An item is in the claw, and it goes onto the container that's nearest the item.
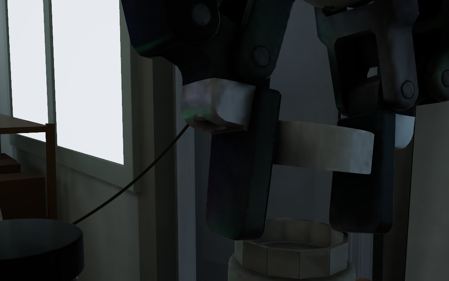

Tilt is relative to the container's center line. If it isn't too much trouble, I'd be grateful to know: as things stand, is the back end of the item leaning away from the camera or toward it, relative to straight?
Away

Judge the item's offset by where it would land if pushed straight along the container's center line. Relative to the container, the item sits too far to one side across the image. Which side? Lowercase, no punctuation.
right

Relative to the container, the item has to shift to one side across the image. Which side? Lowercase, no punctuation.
left

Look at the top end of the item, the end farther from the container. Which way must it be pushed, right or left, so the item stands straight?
Left

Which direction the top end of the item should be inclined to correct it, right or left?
It should be inclined to the left.

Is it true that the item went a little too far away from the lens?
No
